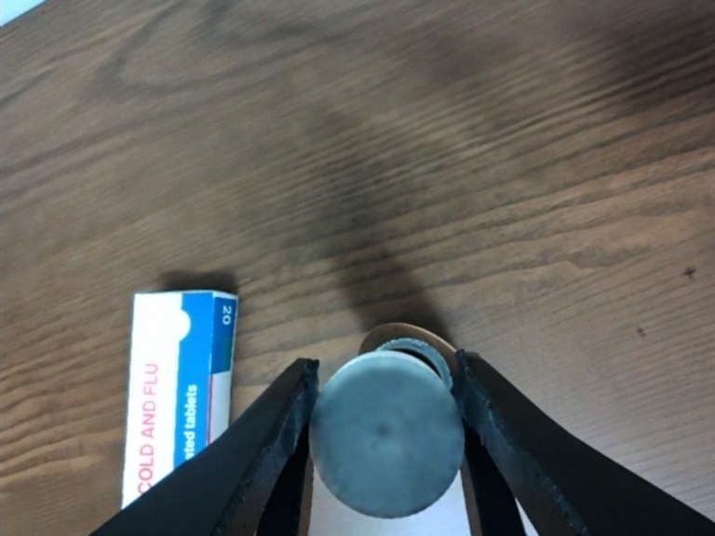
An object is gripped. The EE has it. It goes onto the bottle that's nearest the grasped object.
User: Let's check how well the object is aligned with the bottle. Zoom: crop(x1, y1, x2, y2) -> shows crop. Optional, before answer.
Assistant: crop(290, 280, 520, 510)
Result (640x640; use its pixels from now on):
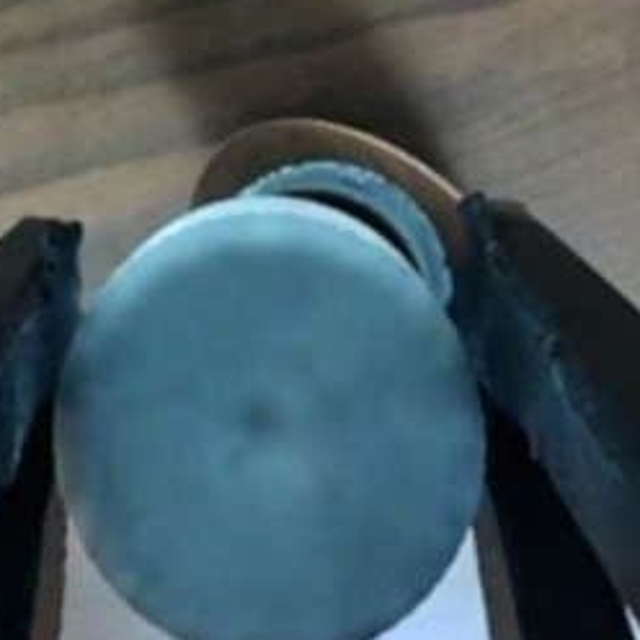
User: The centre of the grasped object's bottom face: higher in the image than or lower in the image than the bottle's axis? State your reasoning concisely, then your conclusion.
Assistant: Leading end at (268,387), bottle at (309,307)
Gap along the axis ≈ 30.4 mm
Pushed straight on, it lands at (309,328)
Its miss has a component of 21.3 px down in the image
Scale that way ≈ 9.71 px/mm
Offset = 21.3 / 9.71 = 2.2 mm
Final answer: Lower
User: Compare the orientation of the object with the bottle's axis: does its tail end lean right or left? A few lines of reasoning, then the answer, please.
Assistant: Leading end at (268,387)
10 mm back along its center line: (266,417)
If it were straight, that would be at (248,416)
The difference has a component of 17.7 px right
At about 13.64 px/mm, that's 17.7 / 13.64 = 1.3 mm
Its tail end leans asin(1.3 / 10) = 7° that way, so its leading end points left
Final answer: Right
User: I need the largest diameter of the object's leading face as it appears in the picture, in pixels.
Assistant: 393 px
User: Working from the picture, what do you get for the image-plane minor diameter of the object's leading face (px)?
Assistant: 372 px
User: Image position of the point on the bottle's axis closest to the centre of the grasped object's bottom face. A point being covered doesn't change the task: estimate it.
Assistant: (269,359)
